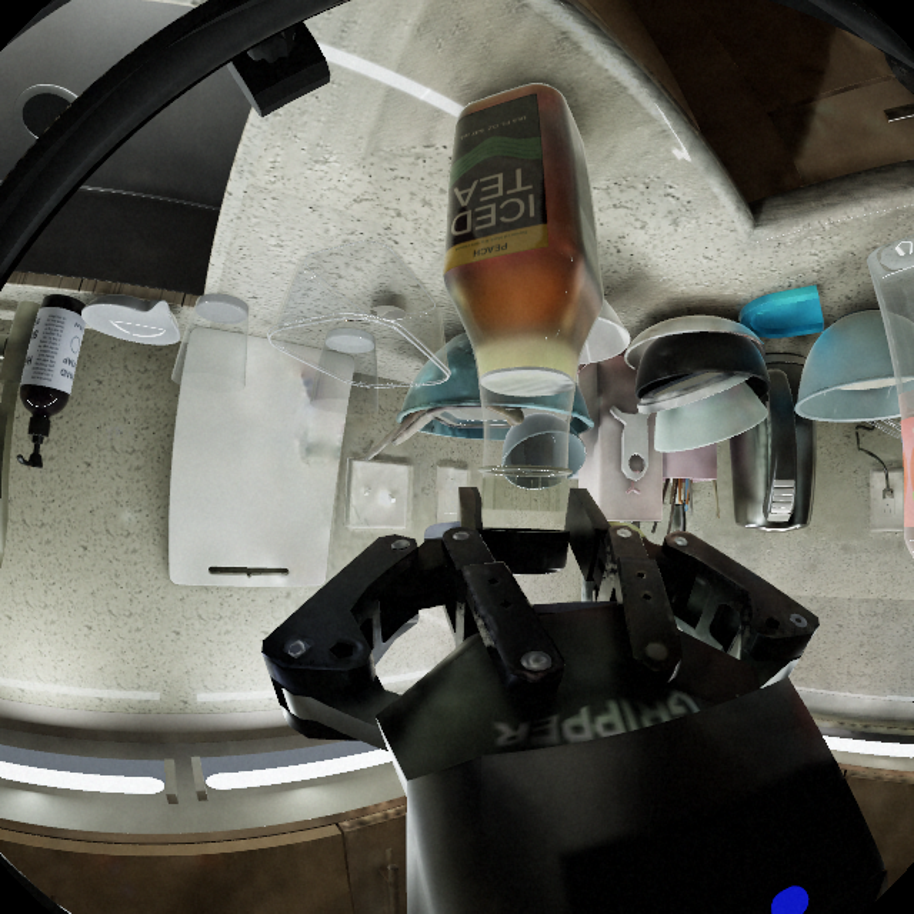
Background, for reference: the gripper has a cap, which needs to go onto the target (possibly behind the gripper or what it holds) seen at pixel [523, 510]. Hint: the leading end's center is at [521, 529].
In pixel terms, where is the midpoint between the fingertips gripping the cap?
[520, 509]
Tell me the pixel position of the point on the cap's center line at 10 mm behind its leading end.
[520, 554]
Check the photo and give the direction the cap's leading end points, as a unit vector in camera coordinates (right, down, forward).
[0.05, -0.99, 0.13]
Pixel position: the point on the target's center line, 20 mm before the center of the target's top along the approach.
[520, 560]
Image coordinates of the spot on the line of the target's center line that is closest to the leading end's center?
[522, 529]
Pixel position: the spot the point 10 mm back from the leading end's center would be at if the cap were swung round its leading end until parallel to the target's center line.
[520, 554]
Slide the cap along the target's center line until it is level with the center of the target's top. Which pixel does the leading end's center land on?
[522, 510]
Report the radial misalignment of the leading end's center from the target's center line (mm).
2.4
